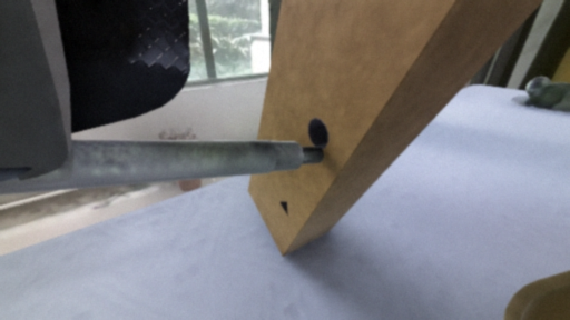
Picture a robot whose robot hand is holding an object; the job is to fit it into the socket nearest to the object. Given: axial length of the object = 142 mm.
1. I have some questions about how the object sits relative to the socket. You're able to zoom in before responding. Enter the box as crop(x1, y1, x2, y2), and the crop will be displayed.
crop(230, 110, 360, 240)
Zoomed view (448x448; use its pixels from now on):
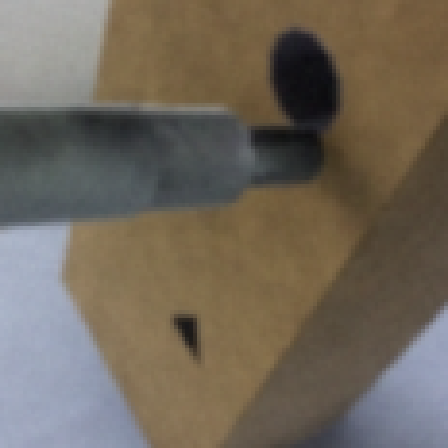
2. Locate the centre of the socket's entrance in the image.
(303, 82)
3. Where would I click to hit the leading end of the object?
(302, 154)
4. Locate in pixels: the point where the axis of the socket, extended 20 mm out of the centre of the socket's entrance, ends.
(123, 135)
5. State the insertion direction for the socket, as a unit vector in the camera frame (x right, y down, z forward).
[0.85, -0.28, 0.45]
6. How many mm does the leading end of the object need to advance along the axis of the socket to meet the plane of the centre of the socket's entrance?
1.5 mm
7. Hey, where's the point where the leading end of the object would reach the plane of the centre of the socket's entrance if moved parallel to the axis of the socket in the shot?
(314, 150)
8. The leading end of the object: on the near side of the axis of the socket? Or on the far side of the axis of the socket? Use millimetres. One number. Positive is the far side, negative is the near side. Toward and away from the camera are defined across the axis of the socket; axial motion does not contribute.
1.8
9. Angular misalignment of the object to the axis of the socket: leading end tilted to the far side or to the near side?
Far side
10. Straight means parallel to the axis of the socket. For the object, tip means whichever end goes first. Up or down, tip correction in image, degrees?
Up 13.0°
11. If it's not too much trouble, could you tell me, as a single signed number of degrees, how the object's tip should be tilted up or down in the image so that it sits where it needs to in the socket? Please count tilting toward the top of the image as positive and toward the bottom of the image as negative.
+13.0°
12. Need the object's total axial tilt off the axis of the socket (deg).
16.7°
